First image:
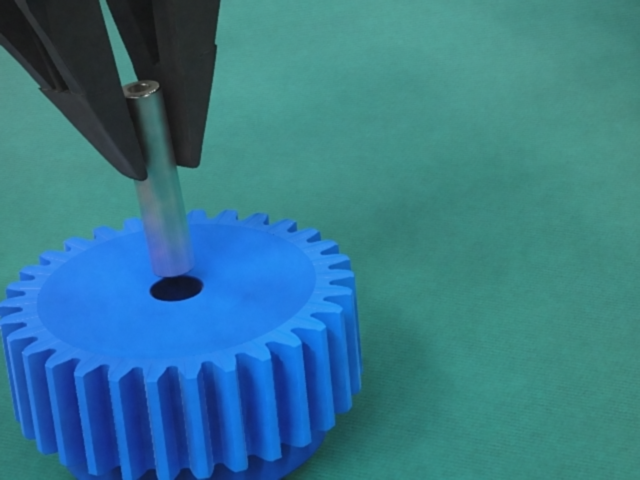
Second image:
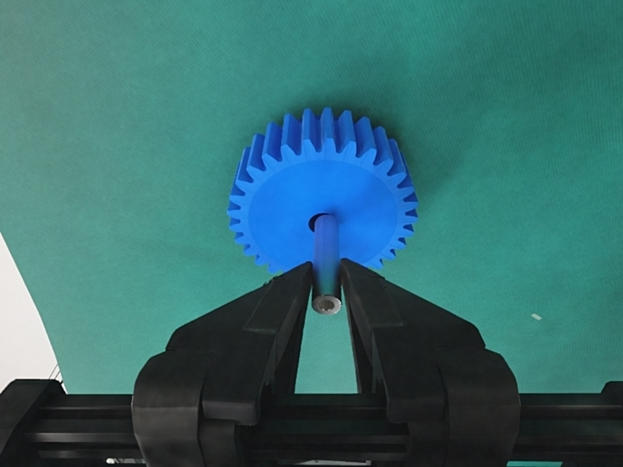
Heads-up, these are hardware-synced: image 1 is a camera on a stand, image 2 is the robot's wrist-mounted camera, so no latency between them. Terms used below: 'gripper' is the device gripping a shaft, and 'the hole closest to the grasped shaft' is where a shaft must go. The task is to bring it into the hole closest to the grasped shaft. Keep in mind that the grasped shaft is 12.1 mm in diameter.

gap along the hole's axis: 4 mm
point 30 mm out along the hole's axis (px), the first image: (164, 189)
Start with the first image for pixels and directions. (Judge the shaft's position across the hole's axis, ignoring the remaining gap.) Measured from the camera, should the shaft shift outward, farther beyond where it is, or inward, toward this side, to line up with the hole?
Inward
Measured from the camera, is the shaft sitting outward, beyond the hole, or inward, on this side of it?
Outward
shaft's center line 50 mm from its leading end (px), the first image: (140, 99)
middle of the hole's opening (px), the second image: (322, 224)
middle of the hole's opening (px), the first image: (176, 288)
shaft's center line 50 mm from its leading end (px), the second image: (326, 299)
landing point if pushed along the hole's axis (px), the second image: (326, 218)
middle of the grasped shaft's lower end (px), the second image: (326, 224)
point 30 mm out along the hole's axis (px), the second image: (324, 267)
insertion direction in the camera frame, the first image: [0.08, 0.89, 0.46]
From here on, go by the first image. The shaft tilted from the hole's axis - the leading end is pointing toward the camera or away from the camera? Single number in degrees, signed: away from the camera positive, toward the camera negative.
-3
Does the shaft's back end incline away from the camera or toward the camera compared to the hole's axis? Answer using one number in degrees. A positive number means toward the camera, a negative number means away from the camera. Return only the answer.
-3
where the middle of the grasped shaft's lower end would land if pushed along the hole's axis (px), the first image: (175, 281)
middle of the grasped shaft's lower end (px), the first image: (174, 268)
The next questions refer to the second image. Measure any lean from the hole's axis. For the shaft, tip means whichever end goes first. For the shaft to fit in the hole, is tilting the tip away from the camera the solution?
No
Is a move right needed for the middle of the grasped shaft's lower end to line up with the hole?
no
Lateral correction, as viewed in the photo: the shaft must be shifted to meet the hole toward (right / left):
Left
